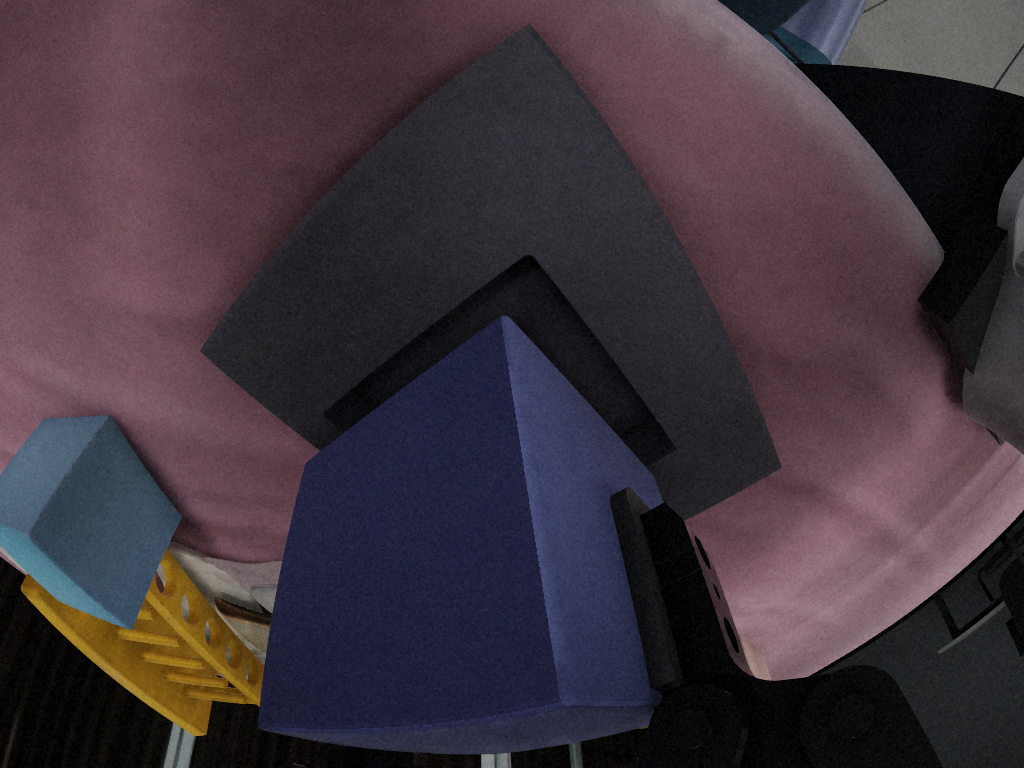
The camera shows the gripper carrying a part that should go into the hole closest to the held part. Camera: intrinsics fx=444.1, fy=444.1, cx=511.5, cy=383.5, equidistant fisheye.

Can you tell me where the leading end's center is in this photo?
(488, 473)
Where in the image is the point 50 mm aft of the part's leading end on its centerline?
(505, 661)
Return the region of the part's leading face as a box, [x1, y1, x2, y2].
[304, 310, 653, 559]
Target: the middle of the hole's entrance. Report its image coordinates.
(507, 435)
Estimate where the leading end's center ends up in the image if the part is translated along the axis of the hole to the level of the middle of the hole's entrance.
(488, 456)
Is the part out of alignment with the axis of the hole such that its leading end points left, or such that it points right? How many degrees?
Left, 4°
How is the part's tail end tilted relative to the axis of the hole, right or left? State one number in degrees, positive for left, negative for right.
-4
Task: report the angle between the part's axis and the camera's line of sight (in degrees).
51°
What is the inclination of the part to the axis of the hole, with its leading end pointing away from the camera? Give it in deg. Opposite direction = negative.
-3
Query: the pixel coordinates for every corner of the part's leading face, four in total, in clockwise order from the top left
(304, 462), (505, 310), (653, 474), (479, 559)
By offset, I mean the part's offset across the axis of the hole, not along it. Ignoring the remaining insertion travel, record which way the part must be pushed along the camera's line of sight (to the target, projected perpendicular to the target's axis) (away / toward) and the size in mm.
Toward, 7.9 mm
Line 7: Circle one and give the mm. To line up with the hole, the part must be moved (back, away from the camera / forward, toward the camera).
Forward, toward the camera, 7.9 mm
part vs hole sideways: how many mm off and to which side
5.1 mm, left
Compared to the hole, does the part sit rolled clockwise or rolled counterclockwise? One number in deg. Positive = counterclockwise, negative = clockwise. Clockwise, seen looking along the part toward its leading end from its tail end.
0
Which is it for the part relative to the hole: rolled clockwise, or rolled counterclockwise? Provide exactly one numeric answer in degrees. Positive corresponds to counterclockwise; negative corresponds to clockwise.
0
